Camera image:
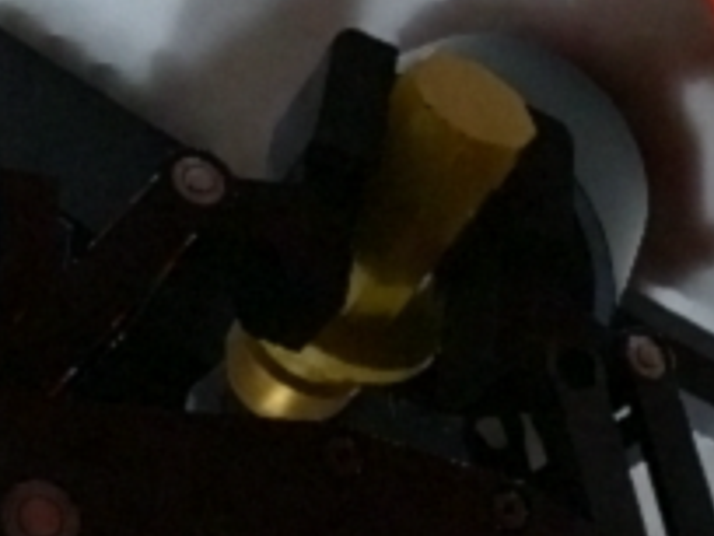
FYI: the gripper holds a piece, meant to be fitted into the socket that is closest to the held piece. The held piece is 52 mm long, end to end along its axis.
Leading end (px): (277, 381)
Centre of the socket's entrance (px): (299, 421)
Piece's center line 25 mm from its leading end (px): (362, 261)
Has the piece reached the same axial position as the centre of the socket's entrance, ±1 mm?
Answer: No
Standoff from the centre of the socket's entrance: 7.7 mm
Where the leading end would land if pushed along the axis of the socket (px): (266, 416)
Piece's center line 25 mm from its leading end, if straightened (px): (319, 247)
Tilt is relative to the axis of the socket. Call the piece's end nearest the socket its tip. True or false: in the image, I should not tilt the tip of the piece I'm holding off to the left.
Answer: True
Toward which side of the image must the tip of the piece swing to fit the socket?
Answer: Right
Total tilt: 12.8 degrees
